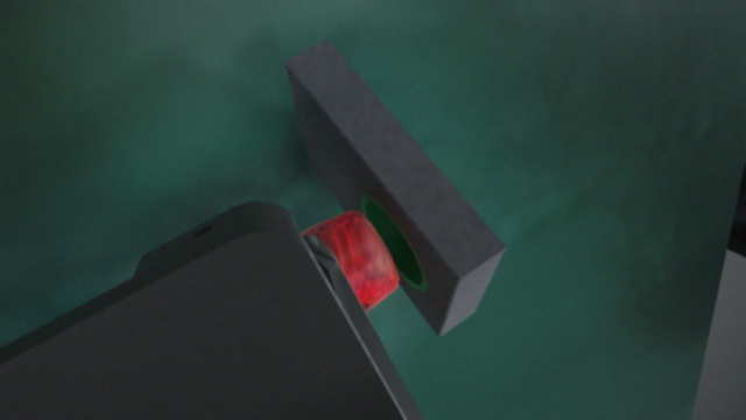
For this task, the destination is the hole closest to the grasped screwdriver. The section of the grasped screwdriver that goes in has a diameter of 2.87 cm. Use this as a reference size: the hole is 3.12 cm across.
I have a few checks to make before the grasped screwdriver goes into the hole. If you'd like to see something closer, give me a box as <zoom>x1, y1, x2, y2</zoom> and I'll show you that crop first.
<zoom>260, 150, 490, 380</zoom>
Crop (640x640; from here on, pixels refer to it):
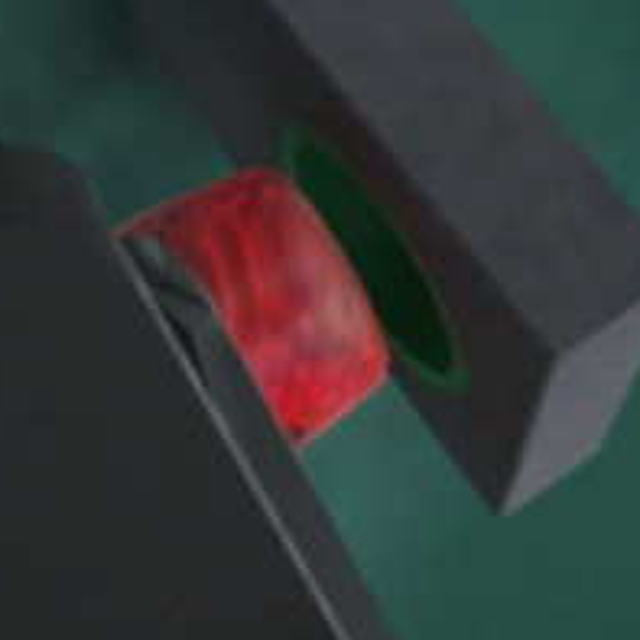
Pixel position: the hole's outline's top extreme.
(296, 144)
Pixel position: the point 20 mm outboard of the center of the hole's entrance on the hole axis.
(225, 353)
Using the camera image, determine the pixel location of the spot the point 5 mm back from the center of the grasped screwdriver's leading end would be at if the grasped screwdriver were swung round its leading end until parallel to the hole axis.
(294, 291)
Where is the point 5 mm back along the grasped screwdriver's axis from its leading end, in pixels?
(292, 289)
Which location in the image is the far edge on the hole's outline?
(344, 275)
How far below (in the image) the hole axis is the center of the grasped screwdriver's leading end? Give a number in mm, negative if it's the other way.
-1.6
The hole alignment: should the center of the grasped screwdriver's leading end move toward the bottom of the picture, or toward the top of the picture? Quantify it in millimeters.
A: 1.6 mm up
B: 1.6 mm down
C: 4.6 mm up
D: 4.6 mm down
B
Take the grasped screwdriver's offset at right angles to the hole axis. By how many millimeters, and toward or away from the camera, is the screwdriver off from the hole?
14.7 mm toward the camera.
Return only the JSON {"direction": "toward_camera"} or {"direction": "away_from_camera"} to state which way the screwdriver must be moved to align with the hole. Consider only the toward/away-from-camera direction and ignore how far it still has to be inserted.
{"direction": "away_from_camera"}
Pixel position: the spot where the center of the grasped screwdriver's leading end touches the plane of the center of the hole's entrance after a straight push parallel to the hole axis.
(390, 229)
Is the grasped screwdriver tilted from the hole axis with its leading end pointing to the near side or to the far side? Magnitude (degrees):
near side, 4°
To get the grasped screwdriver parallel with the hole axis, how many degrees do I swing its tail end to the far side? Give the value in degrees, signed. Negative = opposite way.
-4
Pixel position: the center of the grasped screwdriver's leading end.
(333, 265)
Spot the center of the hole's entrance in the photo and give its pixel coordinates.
(370, 259)
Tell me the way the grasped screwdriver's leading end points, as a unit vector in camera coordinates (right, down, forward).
[0.86, -0.49, 0.17]
